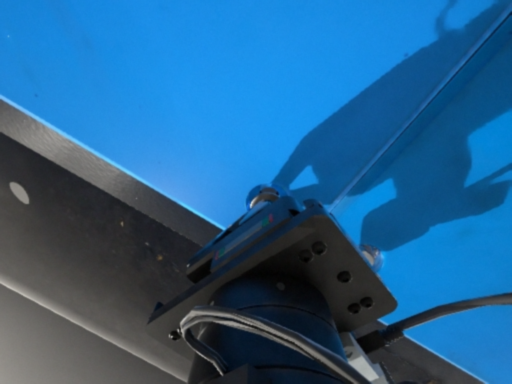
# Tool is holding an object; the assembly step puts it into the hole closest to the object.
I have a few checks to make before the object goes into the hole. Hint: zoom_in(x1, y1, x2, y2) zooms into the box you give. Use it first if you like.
zoom_in(230, 160, 330, 260)
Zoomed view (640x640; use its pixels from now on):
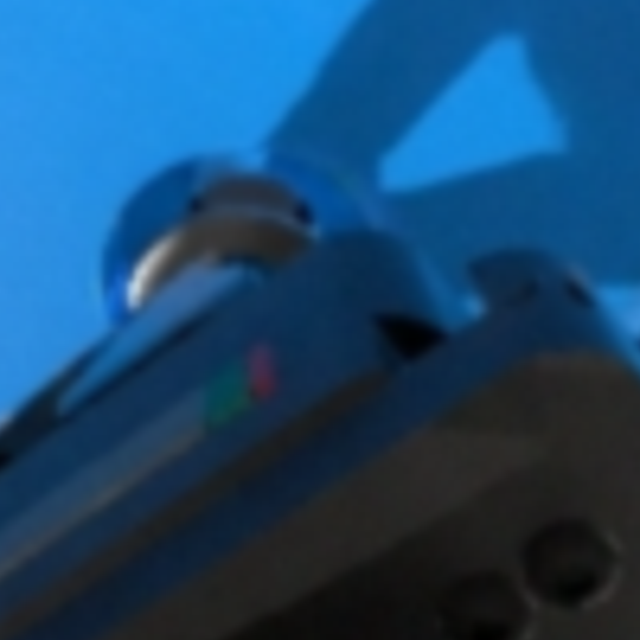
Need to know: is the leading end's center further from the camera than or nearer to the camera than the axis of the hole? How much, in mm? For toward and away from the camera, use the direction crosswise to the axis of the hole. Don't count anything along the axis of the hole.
0.4 mm nearer
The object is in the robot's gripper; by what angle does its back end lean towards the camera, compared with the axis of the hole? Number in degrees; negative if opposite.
-7
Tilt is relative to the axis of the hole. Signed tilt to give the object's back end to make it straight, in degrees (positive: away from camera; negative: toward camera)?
-7°
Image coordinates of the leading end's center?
(240, 299)
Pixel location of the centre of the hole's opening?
(242, 283)
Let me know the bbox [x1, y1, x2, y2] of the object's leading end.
[132, 204, 350, 386]
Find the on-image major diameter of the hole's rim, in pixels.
283
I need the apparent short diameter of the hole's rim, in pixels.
253
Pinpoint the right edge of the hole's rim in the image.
(383, 303)
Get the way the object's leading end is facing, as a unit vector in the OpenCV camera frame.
[0.09, -0.50, 0.86]
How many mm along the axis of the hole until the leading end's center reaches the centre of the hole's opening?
5.9 mm
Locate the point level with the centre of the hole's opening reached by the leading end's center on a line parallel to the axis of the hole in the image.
(243, 280)
